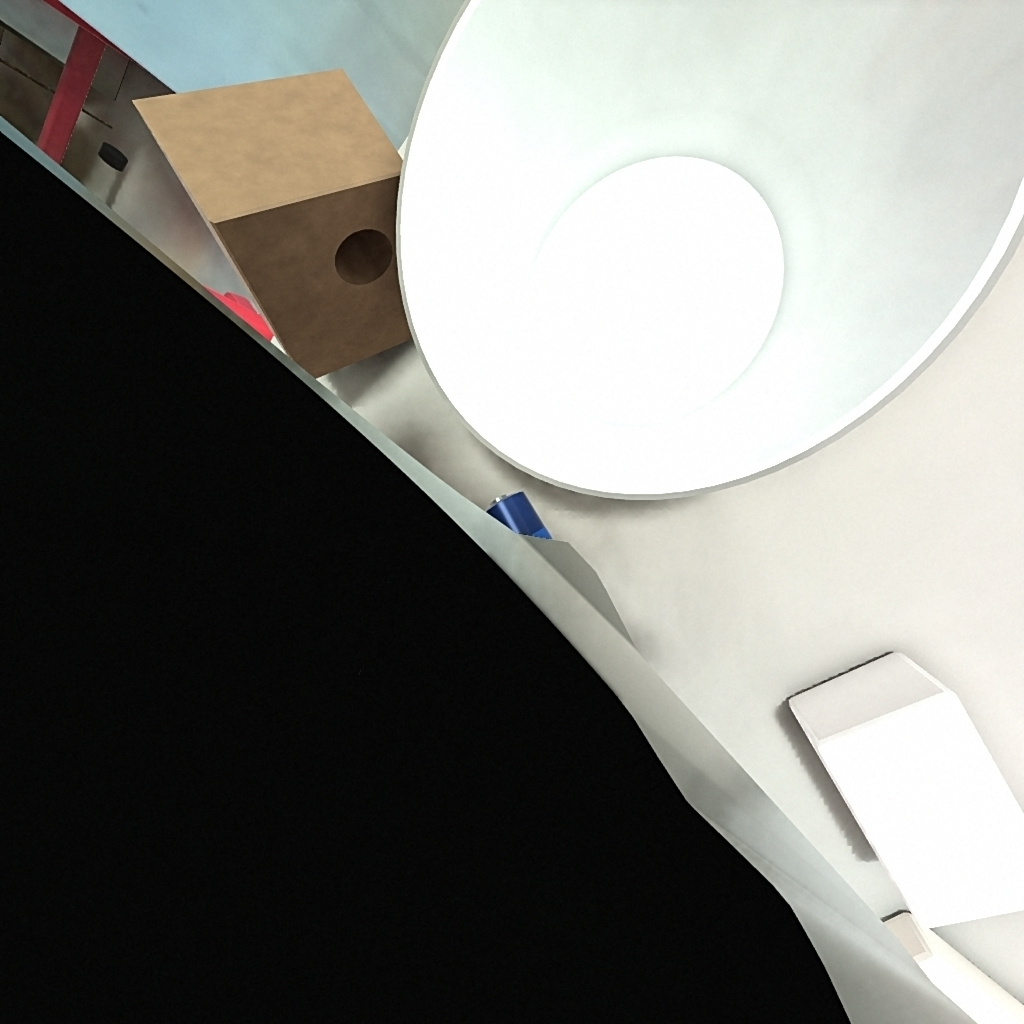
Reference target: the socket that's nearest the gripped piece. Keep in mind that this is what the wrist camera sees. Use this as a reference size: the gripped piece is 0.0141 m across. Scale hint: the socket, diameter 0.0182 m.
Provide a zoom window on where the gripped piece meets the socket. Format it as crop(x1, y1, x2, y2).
crop(140, 170, 620, 650)
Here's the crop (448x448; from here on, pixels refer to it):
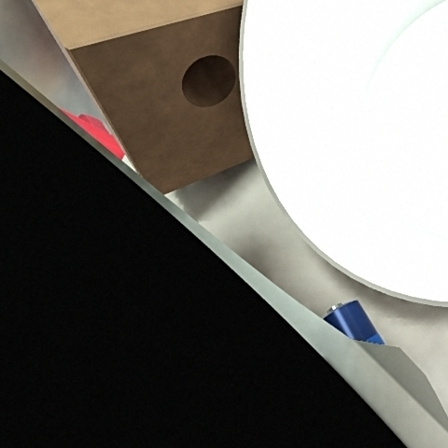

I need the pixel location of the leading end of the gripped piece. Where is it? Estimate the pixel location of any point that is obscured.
(334, 307)

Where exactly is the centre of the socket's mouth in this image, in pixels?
(209, 82)

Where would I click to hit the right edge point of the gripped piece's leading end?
(351, 296)

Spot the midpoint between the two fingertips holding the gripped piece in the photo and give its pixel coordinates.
(362, 365)

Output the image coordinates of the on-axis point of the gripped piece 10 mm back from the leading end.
(351, 336)

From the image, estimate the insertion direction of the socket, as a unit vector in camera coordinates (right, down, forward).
[-0.55, -0.84, 0.02]

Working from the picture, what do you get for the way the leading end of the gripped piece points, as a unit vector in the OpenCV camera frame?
[-0.52, -0.84, 0.12]

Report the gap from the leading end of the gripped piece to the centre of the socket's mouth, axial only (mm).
82 mm

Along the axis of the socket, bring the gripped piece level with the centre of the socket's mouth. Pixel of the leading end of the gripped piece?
(184, 77)

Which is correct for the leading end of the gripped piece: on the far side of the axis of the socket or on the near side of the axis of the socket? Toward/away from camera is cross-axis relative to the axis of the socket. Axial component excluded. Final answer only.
near side

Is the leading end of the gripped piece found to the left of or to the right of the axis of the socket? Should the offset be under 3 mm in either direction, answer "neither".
left

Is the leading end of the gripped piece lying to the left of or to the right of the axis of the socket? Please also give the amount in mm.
left, 6 mm

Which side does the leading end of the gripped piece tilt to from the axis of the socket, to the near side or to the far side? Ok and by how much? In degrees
far side, 5 deg

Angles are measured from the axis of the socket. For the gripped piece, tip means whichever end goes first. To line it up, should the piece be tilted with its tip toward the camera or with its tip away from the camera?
Tilt it 5° with its tip toward the camera.
